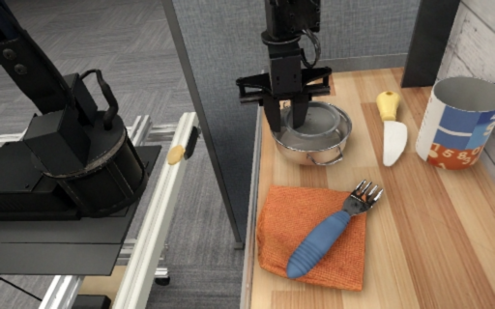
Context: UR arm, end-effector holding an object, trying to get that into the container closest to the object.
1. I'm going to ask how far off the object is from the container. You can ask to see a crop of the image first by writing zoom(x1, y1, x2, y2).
zoom(230, 70, 380, 220)
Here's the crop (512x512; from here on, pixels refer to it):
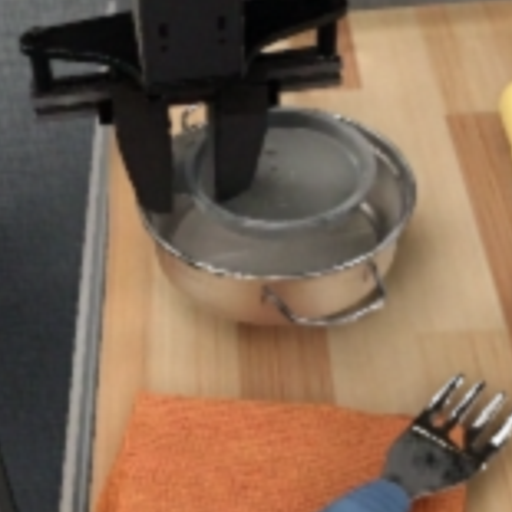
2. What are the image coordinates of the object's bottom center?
(278, 181)
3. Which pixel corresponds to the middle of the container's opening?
(272, 185)
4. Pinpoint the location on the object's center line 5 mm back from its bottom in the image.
(278, 170)
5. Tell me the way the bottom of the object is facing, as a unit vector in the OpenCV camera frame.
[0.13, 0.67, 0.73]
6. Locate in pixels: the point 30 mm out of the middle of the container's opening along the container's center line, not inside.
(272, 116)
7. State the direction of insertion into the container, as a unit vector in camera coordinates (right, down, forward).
[0.14, 0.71, 0.69]
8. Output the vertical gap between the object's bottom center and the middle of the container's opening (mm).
6.0 mm
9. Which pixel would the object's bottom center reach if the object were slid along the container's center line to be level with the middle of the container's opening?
(278, 194)
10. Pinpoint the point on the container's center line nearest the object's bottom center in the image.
(272, 171)
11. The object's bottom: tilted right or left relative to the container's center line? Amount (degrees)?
Left, 1°
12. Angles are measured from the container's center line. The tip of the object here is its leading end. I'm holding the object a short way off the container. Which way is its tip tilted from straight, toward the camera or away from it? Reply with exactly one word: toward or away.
away
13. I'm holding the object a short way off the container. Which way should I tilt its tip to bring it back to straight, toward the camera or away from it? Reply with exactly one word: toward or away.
toward
